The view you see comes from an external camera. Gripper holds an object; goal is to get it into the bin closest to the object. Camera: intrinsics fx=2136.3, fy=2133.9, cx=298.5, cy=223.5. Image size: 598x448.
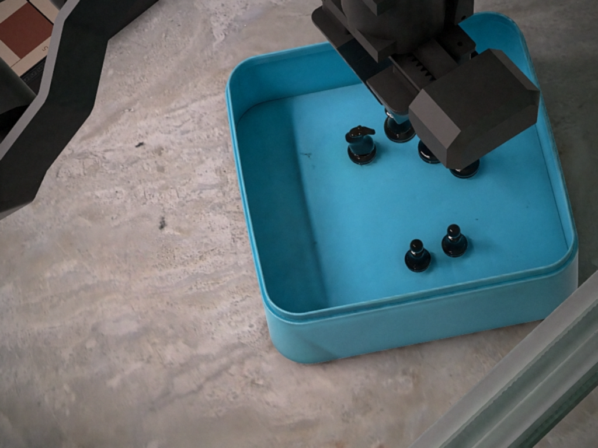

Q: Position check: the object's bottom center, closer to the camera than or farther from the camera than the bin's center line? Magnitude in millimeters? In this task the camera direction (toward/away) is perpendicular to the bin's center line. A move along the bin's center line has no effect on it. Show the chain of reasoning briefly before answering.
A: Bottom at (401,129), bin at (396,157)
Gap along the axis ≈ 3.5 mm
Pushed straight in, it lands at (401,132)
Its miss has a component of 24.8 px farther from the camera
Scale that way ≈ 1.46 px/mm
Offset = 24.8 / 1.46 = 17.0 mm
=> farther, 17.0 mm
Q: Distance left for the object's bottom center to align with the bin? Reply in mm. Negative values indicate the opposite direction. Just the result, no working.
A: 4.9
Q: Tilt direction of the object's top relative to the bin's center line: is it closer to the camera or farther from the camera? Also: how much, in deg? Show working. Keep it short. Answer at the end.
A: If it were straight, the object would be seen about 31° from end-on
It's seen about 29° from end-on
Its top leans 31 - 29 = 2° closer to the camera, so its bottom points farther from the camera
=> closer, 2°
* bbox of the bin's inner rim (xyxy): [222, 6, 582, 319]
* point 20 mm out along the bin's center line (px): (394,140)
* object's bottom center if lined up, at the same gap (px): (395,154)
